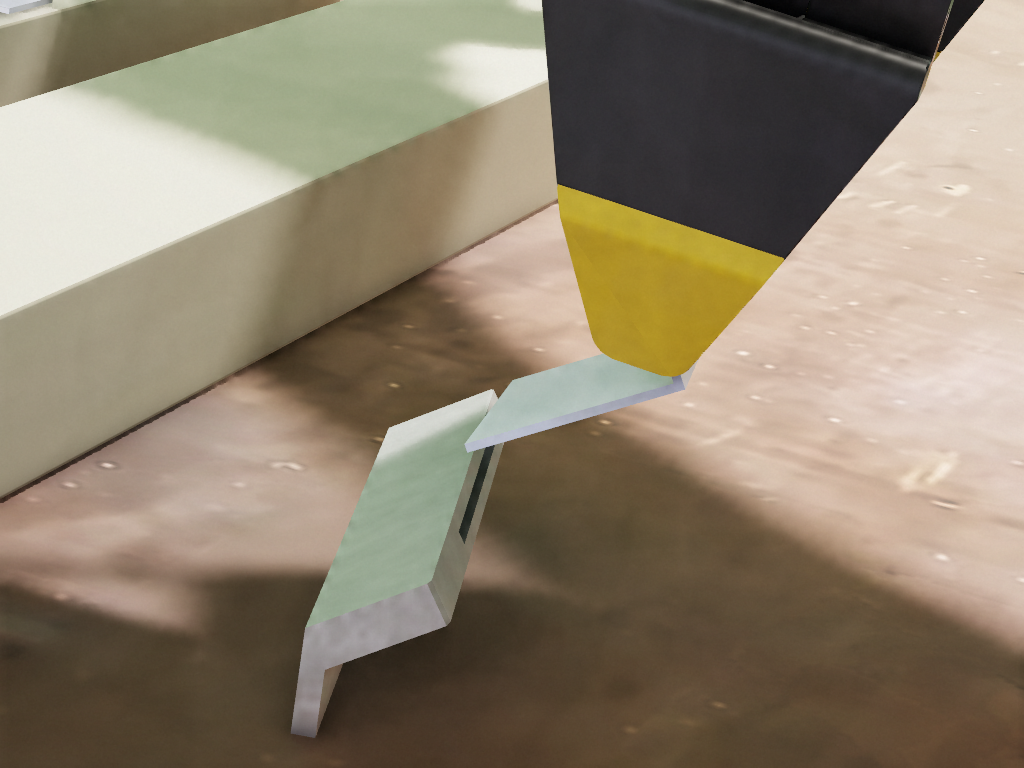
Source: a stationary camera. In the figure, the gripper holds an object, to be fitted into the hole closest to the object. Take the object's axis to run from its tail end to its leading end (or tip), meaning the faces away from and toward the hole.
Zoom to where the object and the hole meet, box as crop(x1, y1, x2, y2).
crop(310, 270, 720, 680)
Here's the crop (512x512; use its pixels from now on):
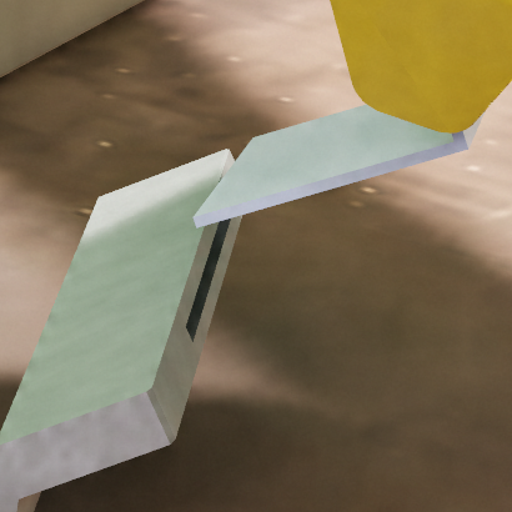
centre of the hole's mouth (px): (212, 260)
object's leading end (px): (226, 180)
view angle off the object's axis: 78 degrees
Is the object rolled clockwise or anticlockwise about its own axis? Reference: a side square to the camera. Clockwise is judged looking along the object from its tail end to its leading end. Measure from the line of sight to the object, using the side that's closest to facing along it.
anticlockwise
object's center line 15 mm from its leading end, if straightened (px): (325, 143)
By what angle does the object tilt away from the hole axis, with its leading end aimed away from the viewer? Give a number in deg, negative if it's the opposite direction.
-1
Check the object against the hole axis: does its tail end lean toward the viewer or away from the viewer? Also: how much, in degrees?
1 degree away
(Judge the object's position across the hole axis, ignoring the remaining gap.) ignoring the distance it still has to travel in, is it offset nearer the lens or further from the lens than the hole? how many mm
nearer the lens, 8 mm
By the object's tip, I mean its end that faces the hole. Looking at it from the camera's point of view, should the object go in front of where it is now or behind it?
behind
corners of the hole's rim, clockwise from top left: (229, 187), (236, 201), (192, 342), (185, 326)
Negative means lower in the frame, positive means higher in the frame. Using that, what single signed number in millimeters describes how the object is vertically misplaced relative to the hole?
+10 mm
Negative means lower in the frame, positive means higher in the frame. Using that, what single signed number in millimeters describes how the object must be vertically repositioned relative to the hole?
-10 mm
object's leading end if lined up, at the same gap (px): (262, 242)
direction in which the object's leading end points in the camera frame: [-0.94, 0.28, 0.19]
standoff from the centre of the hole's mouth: 8 mm
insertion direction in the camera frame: [-0.92, 0.35, 0.21]
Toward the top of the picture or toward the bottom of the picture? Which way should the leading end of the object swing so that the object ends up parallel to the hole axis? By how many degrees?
4 degrees down
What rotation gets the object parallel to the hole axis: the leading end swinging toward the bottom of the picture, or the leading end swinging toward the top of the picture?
down
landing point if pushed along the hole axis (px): (175, 199)
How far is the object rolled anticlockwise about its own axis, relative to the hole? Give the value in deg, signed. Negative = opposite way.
-8
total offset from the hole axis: 13 mm
